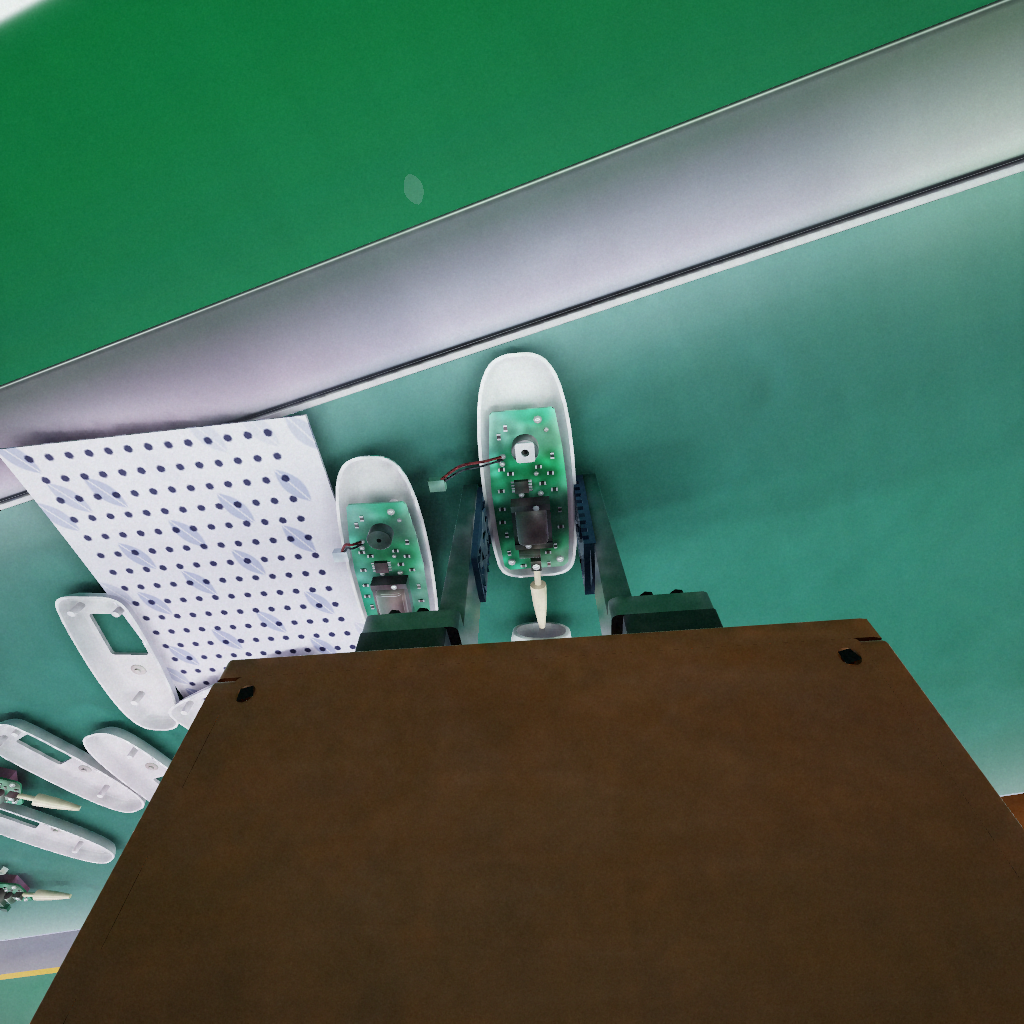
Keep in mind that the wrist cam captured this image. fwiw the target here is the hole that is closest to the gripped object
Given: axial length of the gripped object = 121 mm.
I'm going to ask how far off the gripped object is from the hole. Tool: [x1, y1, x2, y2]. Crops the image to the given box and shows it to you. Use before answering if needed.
[500, 560, 600, 660]
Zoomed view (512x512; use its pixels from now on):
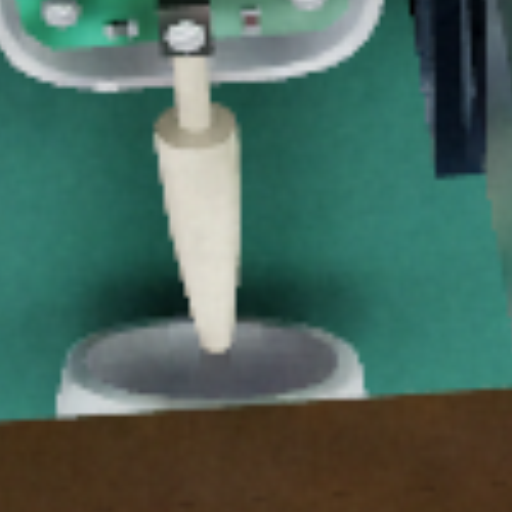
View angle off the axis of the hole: 46°
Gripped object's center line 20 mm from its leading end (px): (199, 166)
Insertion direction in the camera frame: [0.02, 0.86, 0.52]
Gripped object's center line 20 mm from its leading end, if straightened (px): (218, 165)
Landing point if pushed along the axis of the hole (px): (216, 346)
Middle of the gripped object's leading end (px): (216, 340)
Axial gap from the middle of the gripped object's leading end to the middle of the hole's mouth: 0.7 mm
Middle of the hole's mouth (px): (211, 360)
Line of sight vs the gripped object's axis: 46°

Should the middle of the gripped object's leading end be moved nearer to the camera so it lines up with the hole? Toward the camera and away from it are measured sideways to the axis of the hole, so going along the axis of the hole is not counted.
Yes

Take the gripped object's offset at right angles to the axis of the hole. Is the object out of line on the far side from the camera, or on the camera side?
On the far side from the camera, 1.7 mm.
